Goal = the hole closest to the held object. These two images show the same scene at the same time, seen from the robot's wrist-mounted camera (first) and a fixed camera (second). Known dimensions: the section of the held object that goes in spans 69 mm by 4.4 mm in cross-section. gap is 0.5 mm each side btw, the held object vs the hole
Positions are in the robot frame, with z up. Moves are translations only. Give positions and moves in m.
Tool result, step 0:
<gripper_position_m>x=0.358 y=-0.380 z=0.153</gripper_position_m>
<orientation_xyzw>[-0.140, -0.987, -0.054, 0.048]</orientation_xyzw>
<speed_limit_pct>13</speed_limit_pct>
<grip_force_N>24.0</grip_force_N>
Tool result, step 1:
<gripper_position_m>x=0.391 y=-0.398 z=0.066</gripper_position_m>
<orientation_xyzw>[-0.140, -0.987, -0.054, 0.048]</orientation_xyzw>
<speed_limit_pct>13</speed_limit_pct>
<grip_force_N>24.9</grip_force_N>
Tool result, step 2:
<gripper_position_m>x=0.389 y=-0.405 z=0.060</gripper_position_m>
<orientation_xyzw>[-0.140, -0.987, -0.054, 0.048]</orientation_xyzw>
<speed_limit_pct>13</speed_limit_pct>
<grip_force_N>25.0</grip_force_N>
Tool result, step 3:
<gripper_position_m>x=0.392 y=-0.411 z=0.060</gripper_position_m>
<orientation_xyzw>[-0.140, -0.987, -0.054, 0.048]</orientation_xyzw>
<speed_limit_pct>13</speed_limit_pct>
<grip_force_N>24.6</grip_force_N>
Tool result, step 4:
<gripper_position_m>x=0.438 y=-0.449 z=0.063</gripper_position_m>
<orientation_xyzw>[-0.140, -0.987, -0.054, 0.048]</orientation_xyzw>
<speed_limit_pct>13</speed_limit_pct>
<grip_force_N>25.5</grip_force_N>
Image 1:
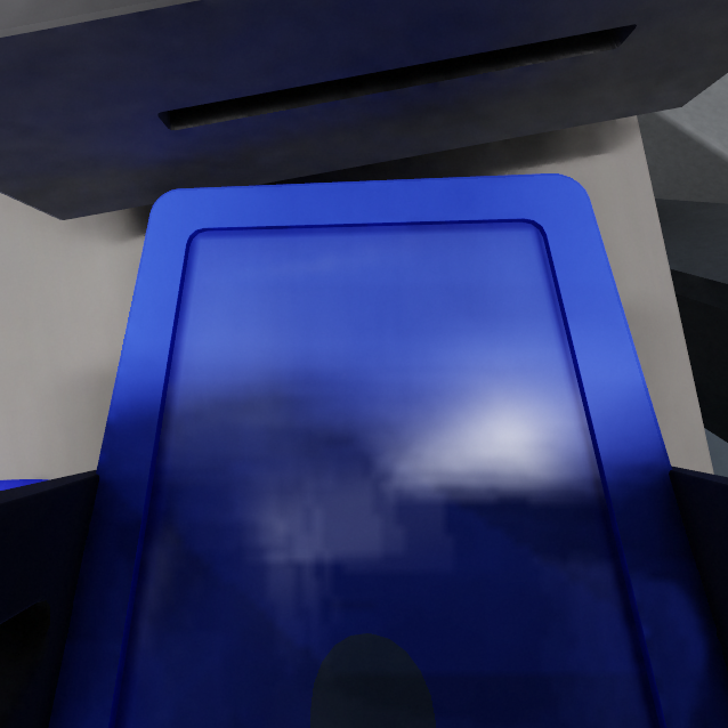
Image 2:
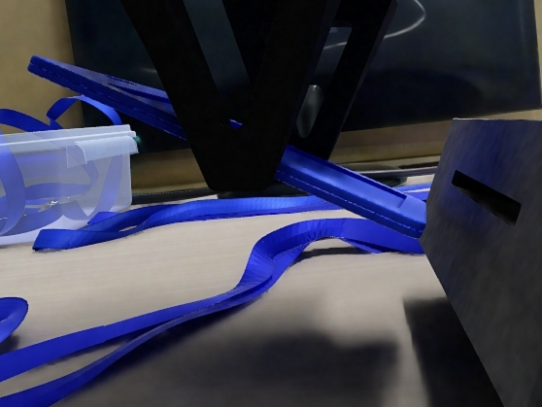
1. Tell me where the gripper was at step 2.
x=0.389 y=-0.405 z=0.060
